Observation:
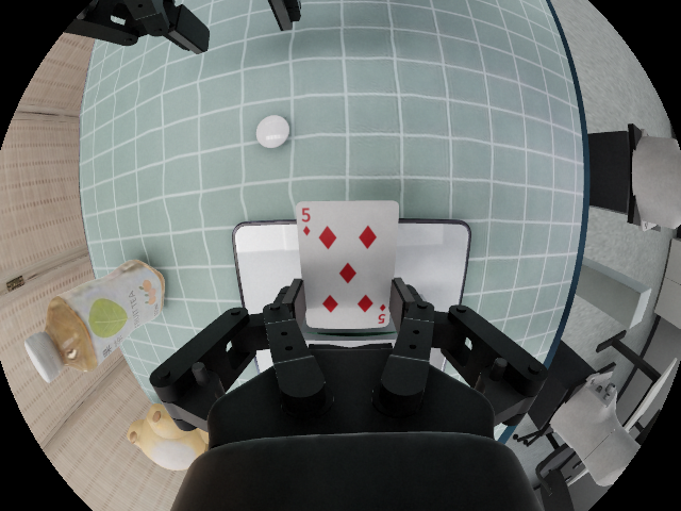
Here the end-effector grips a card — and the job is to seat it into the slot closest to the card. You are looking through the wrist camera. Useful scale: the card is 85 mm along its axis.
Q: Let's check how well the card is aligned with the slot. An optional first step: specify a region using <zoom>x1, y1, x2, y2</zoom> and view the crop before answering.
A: <zoom>270, 180, 460, 370</zoom>
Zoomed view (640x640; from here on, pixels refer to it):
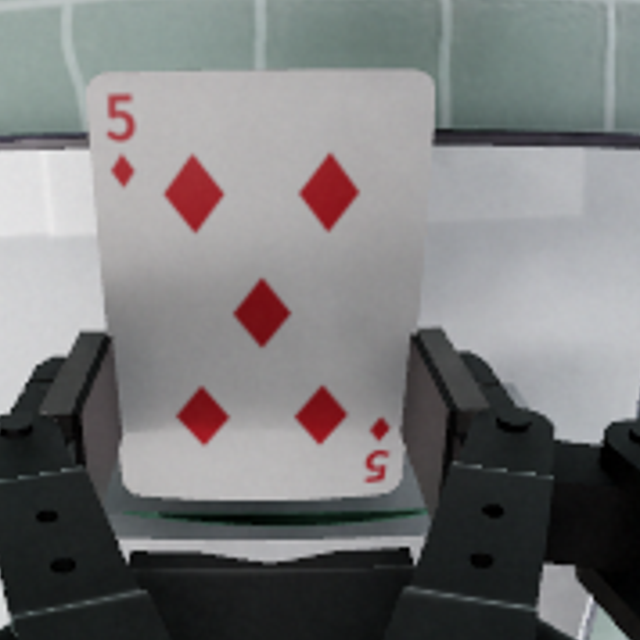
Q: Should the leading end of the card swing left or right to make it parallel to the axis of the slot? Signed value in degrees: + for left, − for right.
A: 0
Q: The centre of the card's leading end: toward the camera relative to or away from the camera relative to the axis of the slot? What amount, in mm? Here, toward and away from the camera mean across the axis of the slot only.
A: toward, 2.2 mm
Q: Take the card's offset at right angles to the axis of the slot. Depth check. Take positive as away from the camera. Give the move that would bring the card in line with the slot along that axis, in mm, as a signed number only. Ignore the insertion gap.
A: +2.2
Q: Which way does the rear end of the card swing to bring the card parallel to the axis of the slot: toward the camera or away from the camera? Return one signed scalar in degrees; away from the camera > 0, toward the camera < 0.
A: +8
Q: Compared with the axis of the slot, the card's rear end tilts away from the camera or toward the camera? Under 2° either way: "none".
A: toward
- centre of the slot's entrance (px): (294, 519)
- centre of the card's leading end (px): (262, 497)
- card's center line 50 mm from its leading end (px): (262, 273)
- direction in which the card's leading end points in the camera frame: [0.01, 0.91, 0.40]
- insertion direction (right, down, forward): [0.01, 0.96, 0.28]
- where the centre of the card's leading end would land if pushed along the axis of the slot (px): (262, 525)
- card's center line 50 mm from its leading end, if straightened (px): (262, 259)
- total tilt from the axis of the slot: 8°
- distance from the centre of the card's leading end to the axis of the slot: 7.0 mm
